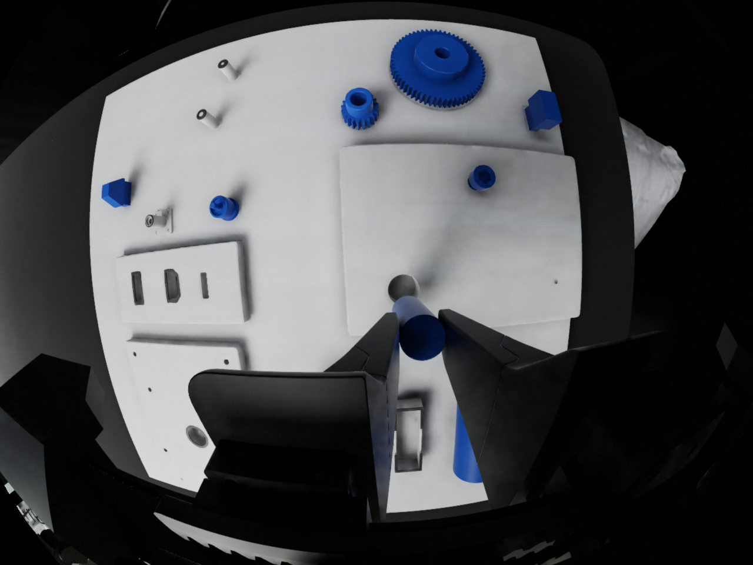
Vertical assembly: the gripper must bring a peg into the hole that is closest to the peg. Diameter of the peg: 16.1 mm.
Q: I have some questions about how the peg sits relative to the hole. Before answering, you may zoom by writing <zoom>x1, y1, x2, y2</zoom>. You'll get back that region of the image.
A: <zoom>340, 230, 470, 360</zoom>
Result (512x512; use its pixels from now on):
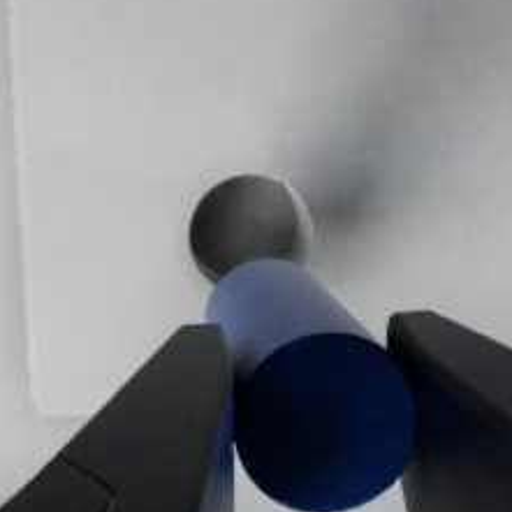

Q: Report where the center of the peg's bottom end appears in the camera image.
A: (267, 321)

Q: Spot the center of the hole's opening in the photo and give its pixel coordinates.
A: (251, 235)

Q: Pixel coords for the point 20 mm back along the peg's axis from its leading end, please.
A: (286, 354)

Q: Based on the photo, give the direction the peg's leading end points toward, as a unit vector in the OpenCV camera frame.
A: [0.00, -0.08, 1.00]

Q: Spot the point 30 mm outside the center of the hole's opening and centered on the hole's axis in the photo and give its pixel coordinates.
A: (277, 271)

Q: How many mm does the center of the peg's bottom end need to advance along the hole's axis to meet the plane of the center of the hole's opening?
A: Unclear from nearly end-on: about 2 to 19 mm. A side view would settle it.

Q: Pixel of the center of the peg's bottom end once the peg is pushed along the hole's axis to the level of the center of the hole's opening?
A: (256, 300)

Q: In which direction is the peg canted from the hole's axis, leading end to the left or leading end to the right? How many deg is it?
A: 0°

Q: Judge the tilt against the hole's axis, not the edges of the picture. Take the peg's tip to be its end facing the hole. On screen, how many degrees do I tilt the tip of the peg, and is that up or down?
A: 2°, up

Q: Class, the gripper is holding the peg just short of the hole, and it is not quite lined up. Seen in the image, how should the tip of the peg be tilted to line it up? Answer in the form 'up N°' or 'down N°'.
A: up 2°

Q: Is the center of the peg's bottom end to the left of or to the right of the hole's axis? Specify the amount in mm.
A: 0.9 mm right

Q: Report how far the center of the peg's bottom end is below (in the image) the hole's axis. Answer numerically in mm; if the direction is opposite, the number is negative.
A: 9.1
